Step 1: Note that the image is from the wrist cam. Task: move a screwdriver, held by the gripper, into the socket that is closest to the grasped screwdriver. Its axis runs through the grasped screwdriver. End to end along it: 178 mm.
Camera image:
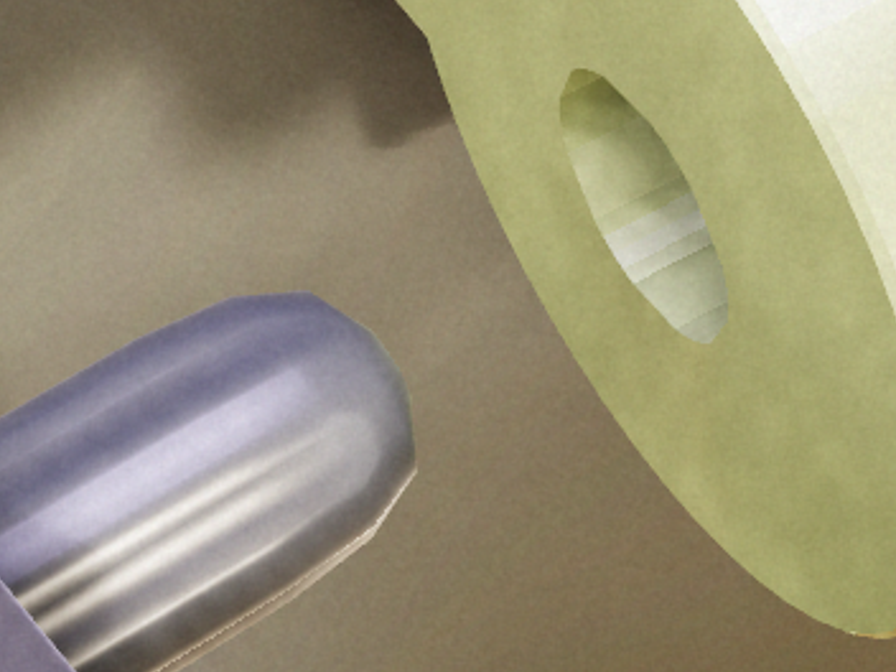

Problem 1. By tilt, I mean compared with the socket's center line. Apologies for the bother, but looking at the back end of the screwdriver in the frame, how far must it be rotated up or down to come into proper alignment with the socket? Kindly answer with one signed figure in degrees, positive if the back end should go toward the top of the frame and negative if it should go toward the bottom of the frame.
+4°
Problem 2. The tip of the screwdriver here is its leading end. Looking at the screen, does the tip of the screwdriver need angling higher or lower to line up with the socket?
Lower
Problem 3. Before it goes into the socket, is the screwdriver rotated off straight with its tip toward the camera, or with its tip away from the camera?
It's rotated with its tip toward the camera.
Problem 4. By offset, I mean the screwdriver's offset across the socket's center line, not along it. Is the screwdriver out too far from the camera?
No
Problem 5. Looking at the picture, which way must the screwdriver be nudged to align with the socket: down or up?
Up
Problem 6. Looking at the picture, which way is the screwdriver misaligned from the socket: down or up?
Down
